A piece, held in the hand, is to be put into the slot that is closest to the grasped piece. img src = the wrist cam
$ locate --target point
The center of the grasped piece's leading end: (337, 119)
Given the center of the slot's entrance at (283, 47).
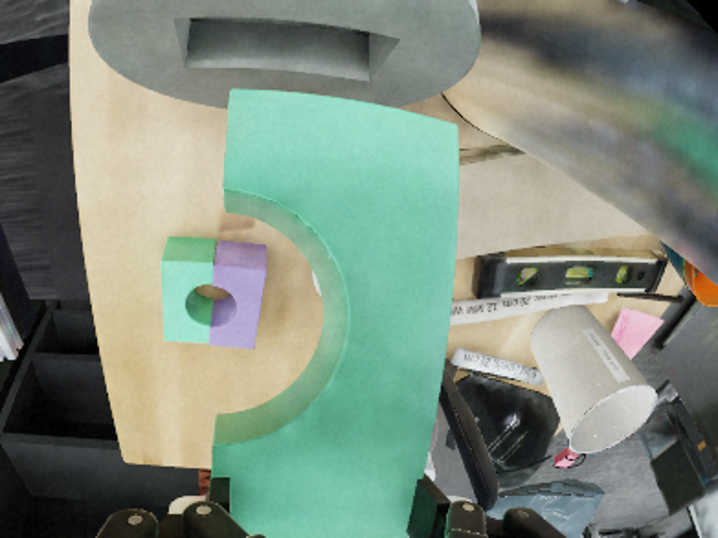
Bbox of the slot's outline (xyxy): [171, 18, 401, 82]
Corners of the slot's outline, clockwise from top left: (171, 18), (401, 39), (370, 82), (184, 67)
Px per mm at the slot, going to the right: 2.8
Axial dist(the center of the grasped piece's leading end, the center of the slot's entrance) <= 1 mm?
No
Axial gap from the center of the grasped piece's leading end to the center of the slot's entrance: 31.2 mm
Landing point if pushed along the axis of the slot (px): (339, 51)
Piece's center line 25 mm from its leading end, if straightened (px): (335, 182)
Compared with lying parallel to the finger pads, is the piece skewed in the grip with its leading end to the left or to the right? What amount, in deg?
0°
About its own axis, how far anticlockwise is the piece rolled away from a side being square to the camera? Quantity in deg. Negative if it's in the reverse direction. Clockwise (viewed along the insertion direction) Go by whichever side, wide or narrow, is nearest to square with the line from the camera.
-12
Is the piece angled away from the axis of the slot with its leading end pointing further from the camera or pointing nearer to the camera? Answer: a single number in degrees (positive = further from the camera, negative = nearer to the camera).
1
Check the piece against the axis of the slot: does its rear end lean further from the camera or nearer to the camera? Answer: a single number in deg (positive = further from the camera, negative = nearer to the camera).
-1
